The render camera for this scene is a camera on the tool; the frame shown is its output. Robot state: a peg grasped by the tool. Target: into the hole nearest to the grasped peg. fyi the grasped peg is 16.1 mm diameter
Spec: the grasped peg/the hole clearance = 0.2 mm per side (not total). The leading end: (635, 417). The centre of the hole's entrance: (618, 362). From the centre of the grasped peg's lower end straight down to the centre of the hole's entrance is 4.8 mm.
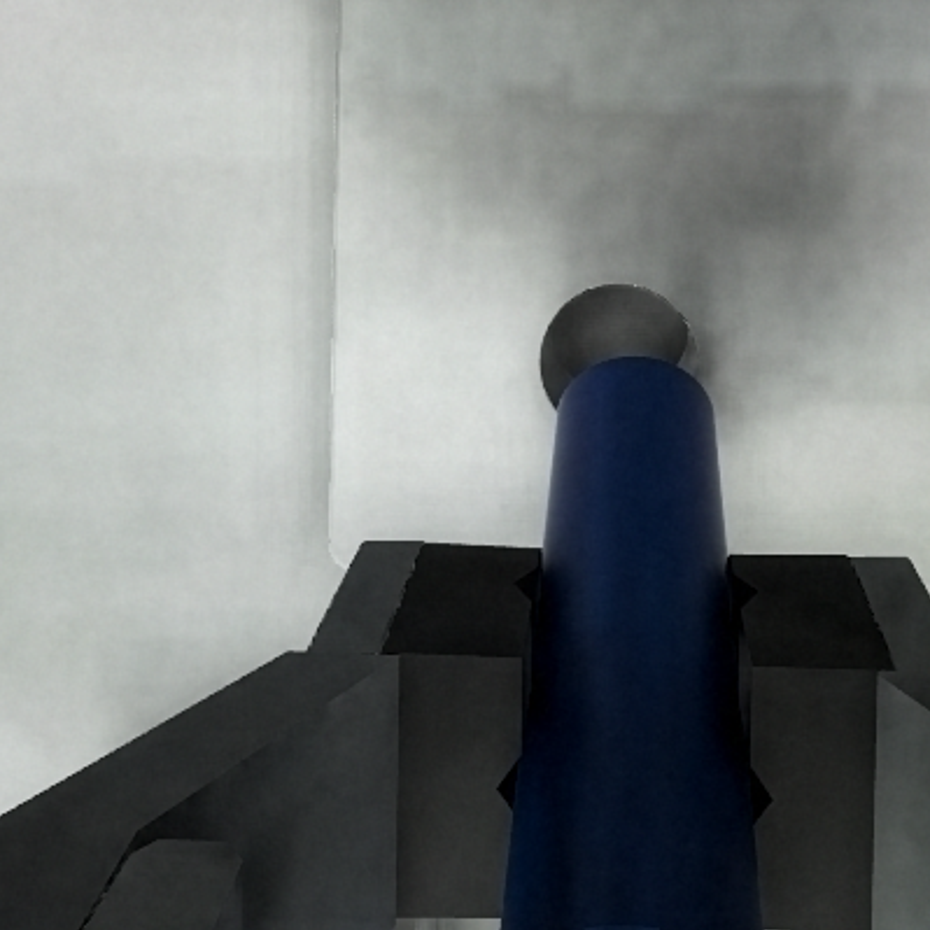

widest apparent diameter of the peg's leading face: 157 px
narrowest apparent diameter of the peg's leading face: 125 px
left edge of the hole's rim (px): (540, 363)
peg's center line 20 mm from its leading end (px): (634, 585)
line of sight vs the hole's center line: 18 degrees
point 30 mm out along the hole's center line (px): (617, 488)
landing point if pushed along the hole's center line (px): (635, 400)
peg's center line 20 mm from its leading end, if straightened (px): (638, 509)

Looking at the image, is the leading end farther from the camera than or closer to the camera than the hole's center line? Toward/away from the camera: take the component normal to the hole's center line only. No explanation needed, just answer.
farther

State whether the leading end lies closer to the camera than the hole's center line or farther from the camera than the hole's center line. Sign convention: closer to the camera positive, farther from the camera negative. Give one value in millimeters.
-4

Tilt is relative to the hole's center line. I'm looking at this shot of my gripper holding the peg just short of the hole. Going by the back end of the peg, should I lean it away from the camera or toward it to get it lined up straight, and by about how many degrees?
Toward the camera, 21°

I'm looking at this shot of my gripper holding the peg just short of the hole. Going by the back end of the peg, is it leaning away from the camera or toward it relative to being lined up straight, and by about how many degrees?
Away from the camera, 21°

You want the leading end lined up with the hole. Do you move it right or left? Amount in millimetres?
2 mm left

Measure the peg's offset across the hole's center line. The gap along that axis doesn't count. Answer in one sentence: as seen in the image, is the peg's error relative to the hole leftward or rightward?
Its error is rightward.

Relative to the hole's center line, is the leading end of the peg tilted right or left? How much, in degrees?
1 degree right
